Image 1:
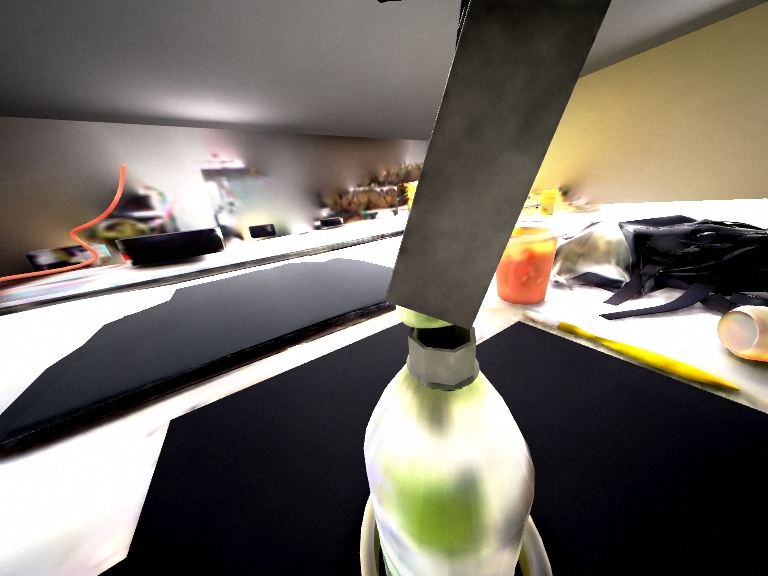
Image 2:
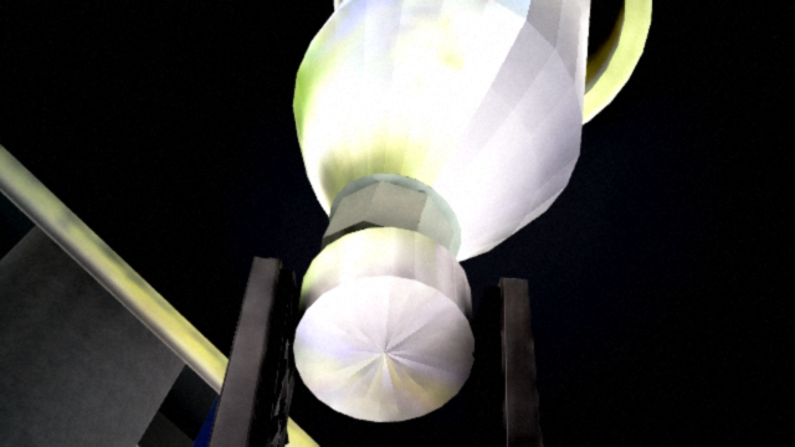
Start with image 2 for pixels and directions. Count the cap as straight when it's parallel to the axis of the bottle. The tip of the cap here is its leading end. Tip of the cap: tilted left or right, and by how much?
Left by 10°
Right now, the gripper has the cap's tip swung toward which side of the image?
Left
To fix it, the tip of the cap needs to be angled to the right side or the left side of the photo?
It needs to be angled to the right side.
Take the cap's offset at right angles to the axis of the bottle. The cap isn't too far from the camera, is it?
No, it isn't.
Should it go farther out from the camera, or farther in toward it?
Farther out from the camera, 1 mm.
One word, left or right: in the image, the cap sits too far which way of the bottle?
right
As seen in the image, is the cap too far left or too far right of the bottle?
Too far right
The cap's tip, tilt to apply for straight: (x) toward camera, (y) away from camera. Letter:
x
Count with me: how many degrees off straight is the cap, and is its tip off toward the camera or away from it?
12 degrees, away from the camera.
